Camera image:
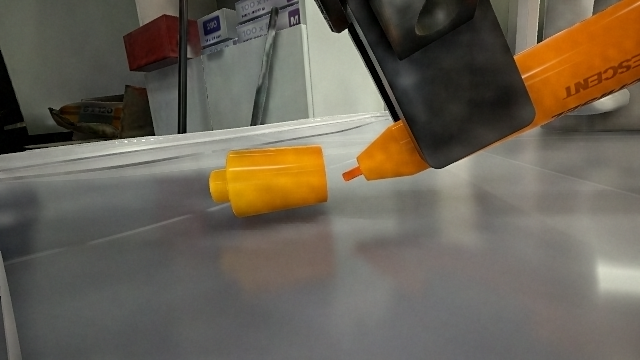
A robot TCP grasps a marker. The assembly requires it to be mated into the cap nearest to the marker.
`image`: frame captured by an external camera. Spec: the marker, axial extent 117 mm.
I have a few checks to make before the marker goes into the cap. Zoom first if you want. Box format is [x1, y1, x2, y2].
[280, 130, 400, 250]
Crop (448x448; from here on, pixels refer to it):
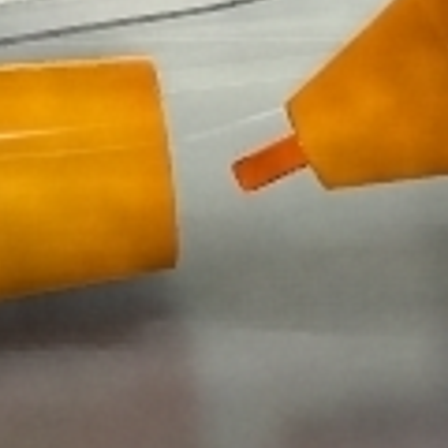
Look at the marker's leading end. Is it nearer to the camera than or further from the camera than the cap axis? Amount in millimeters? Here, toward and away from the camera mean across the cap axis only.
Unclear from this view: somewhere between 12.0 mm nearer and 5.0 mm further. I'd look again from closer, or from another side.
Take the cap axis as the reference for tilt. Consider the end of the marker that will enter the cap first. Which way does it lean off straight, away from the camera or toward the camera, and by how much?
Away from the camera, 16°
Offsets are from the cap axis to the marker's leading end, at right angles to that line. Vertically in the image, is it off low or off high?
Low
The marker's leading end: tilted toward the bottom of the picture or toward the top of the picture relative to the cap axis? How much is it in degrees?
18 degrees down
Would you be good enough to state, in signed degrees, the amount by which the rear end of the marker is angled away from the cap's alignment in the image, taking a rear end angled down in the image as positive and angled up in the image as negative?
-18°
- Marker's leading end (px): (239, 177)
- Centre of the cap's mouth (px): (162, 162)
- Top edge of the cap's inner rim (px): (151, 71)
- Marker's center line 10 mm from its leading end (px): (370, 116)
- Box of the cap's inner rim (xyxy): [150, 71, 176, 253]
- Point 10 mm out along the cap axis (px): (294, 146)
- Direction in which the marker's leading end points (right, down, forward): [-0.88, 0.42, 0.21]
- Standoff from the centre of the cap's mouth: 4.9 mm
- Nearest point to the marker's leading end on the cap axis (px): (227, 154)
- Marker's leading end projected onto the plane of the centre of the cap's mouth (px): (171, 186)
